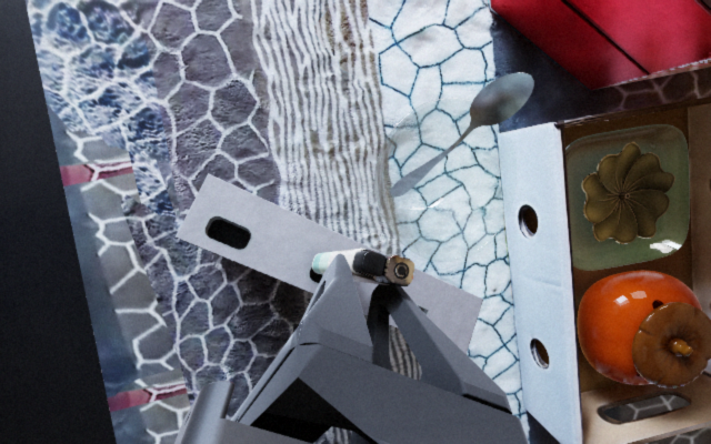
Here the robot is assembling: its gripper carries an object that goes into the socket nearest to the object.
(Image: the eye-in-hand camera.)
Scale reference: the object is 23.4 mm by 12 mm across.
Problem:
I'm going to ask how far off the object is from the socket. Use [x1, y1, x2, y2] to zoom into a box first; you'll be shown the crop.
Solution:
[280, 210, 400, 330]
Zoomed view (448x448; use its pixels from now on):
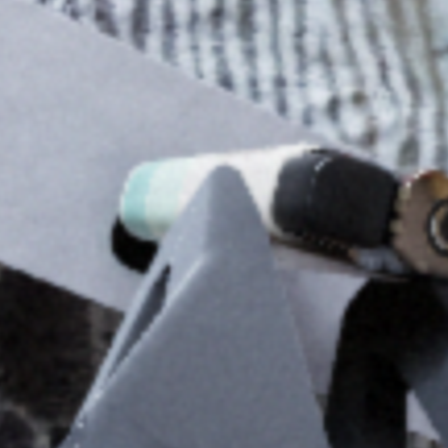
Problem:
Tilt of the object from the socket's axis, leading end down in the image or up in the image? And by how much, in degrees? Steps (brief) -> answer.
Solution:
Leading end at (191, 212)
50 mm back along its center line: (305, 213)
If it were straight, that would be at (281, 213)
The difference has a component of 0.1 px down in the image
At about 8.07 px/mm, that's 0.1 / 8.07 = 0.0 mm
Its rear end leans asin(0.0 / 50) = 0° that way
=> 0 deg
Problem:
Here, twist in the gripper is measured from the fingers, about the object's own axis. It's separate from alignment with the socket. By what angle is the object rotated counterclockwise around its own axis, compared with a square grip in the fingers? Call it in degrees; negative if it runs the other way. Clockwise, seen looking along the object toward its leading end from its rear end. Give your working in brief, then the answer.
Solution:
Across its leading end, its midline runs from (181, 249) to (201, 175)
Square in the fingers, that would run from (177, 248) to (205, 177)
So it's rolled about 7° counterclockwise
=> 7
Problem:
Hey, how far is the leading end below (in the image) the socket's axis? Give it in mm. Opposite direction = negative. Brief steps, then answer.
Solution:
Leading end at (191, 212), socket at (186, 247)
Gap along the axis ≈ 1.8 mm
Pushed straight in, it lands at (188, 212)
Its miss has a component of 35.5 px up in the image
Scale that way ≈ 6.33 px/mm
Offset = 35.5 / 6.33 = 5.6 mm
=> -5.6
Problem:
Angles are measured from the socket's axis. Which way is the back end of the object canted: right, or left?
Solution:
It's canted right.
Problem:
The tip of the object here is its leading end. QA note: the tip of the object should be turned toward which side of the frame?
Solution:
Right
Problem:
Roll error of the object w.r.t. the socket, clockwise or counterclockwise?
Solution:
counterclockwise
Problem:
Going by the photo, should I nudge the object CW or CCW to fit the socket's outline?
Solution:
Nudge it 7° CW.
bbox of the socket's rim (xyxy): [110, 189, 260, 305]
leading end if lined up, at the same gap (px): (189, 248)
